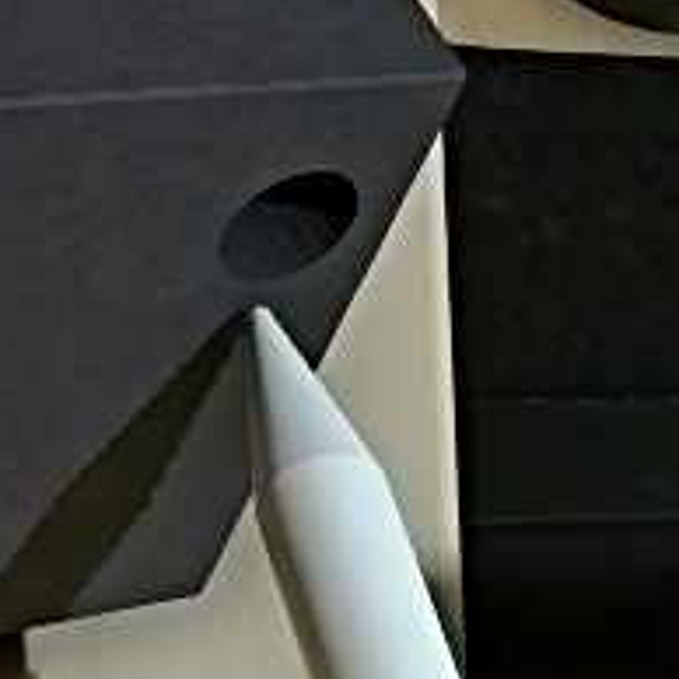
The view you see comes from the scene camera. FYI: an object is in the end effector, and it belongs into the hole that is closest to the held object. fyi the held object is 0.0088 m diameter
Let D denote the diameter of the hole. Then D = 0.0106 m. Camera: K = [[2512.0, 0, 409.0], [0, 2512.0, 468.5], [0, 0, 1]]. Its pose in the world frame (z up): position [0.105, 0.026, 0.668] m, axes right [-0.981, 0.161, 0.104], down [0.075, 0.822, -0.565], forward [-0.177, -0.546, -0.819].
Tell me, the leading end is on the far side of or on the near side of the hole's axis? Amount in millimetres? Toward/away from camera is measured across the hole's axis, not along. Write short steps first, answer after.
Leading end at (255, 311), hole at (288, 227)
Gap along the axis ≈ 1.0 mm
Pushed straight in, it lands at (249, 300)
Its miss has a component of 42.5 px to the far side
Scale that way ≈ 8.04 px/mm
Offset = 42.5 / 8.04 = 5.3 mm
So: 5.3 mm to the far side
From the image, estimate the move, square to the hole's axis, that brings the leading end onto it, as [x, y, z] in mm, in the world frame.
[-2.4, -0.8, 6.7]
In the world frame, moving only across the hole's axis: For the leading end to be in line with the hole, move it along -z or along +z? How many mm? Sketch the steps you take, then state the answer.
Move right ≈ 4.9 mm, along [-0.88, -0.29, 0.37]
Move to the far side ≈ -5.3 mm, along [-0.36, -0.12, -0.93]
z: 4.9 × 0.37 + -5.3 × -0.93 = 6.7 mm
So: 6.7 mm +z
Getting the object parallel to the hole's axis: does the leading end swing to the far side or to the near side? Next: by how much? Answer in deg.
9° to the near side
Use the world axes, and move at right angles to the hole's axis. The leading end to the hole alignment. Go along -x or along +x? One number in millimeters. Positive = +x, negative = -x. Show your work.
Move right ≈ 4.9 mm, along [-0.88, -0.29, 0.37]
Move to the far side ≈ -5.3 mm, along [-0.36, -0.12, -0.93]
x: 4.9 × -0.88 + -5.3 × -0.36 = -2.4 mm
So: -2.4
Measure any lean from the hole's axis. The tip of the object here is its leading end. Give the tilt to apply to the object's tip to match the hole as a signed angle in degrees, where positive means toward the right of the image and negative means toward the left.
-8°
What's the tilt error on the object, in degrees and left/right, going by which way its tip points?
8° right
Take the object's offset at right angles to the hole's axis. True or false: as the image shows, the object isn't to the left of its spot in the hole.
False
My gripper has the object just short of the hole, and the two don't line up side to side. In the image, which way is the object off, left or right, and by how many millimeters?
Left, 4.9 mm
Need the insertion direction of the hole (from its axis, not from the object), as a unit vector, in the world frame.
[0.31, -0.95, 0.00]
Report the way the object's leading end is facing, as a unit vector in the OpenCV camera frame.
[-0.29, -0.75, 0.59]
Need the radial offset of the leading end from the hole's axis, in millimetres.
7.2
